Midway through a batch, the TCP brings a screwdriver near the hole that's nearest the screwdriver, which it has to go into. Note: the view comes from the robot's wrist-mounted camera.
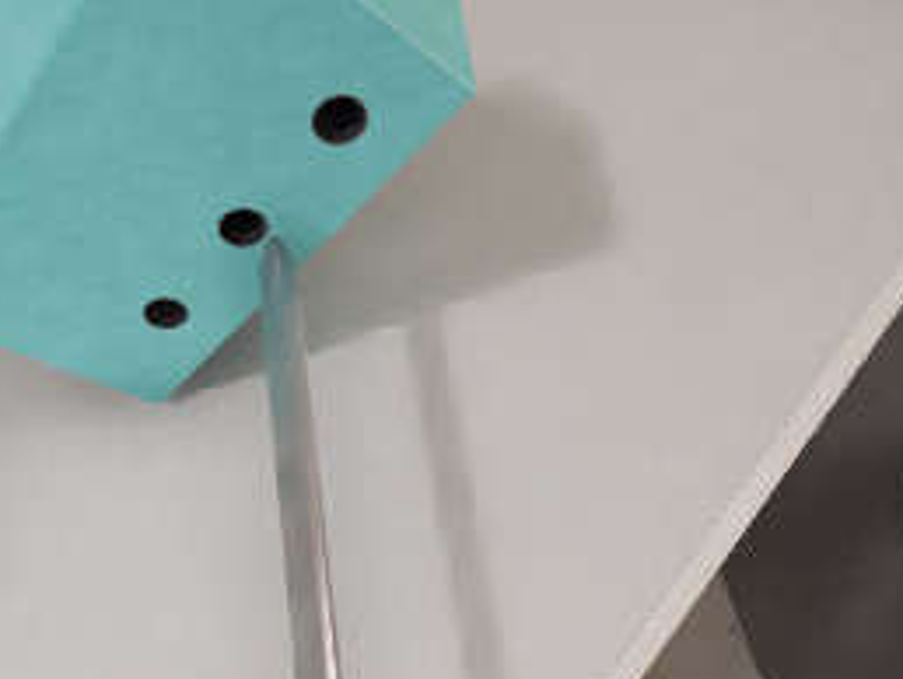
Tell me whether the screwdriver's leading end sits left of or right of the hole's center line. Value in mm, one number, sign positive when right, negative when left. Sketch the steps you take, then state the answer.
Leading end at [273, 237], hole at [243, 228]
Gap along the axis ≈ 2.4 mm
Pushed straight in, it lands at [272, 225]
Its miss has a component of 29.5 px right
Scale that way ≈ 6.7 px/mm
Offset = 29.5 / 6.7 = 4.4 mm
Answer: 4.4
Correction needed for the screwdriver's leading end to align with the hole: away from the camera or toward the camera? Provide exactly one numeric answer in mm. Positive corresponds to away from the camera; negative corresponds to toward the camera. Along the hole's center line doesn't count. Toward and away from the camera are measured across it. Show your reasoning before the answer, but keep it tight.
Leading end at [273, 237], hole at [243, 228]
Gap along the axis ≈ 2.4 mm
Pushed straight in, it lands at [272, 225]
Its miss has a component of 0.7 px toward the camera
Scale that way ≈ 5.23 px/mm
Offset = 0.7 / 5.23 = 0.1 mm
Answer: 0.1
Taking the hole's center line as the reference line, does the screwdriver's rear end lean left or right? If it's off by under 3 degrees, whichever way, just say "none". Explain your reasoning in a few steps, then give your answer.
Leading end at [273, 237]
50 mm back along its center line: [302, 534]
If it were straight, that would be at [301, 539]
The difference has a component of 1.6 px right
At about 7.69 px/mm, that's 1.6 / 7.69 = 0.2 mm
Its rear end leans asin(0.2 / 50) = 0° that way
Answer: none
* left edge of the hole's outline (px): [220, 230]
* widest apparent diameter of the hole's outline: 46 px
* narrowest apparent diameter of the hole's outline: 35 px
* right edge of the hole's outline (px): [265, 226]
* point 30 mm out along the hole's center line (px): [256, 397]
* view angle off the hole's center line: 45 degrees
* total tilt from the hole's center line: 1 degree
